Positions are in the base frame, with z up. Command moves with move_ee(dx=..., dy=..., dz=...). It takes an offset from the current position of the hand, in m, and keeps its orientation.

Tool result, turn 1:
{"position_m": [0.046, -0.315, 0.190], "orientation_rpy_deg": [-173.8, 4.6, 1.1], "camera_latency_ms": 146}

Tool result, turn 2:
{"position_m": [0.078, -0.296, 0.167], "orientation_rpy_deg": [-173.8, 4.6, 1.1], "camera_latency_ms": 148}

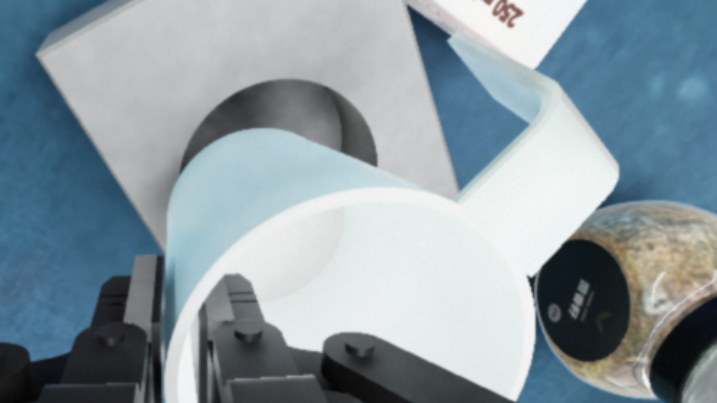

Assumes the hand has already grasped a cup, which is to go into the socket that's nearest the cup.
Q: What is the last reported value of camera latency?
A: 148 ms

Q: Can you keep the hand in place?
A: move_ee(dx=0.000, dy=0.000, dz=0.000)

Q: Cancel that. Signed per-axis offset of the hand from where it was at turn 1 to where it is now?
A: [0.032, 0.019, -0.023]

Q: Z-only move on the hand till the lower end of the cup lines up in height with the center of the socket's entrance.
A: move_ee(dx=0.000, dy=0.000, dz=-0.006)
